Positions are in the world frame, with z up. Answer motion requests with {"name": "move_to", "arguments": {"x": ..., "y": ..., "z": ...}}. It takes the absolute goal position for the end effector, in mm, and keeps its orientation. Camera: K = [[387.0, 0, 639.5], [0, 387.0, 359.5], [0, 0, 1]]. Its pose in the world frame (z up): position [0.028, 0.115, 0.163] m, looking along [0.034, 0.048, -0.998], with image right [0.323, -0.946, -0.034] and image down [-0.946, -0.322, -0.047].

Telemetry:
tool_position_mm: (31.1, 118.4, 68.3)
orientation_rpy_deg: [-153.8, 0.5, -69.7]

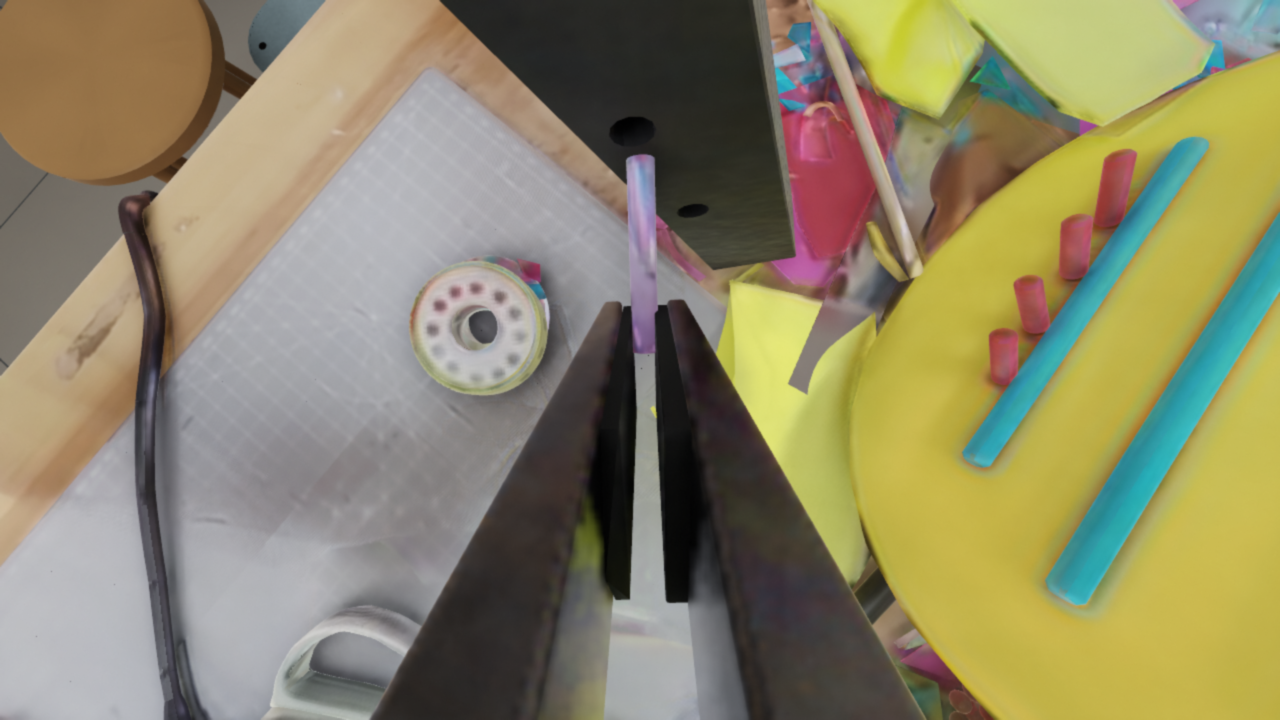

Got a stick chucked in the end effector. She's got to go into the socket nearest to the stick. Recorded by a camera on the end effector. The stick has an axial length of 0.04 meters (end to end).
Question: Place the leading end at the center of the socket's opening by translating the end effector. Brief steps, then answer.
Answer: Now at (31.1, 118.4, 68.3)
Move by (2.6, 2.4, 3.7)
x: 31.1 + 2.6 = 33.7
y: 118.4 + 2.4 = 120.8
z: 68.3 + 3.7 = 72.0
Final answer: {"name": "move_to", "arguments": {"x": 33.7, "y": 120.8, "z": 72.0}}

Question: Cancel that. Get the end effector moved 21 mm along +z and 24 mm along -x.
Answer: {"name": "move_to", "arguments": {"x": 7.1, "y": 118.4, "z": 89.3}}
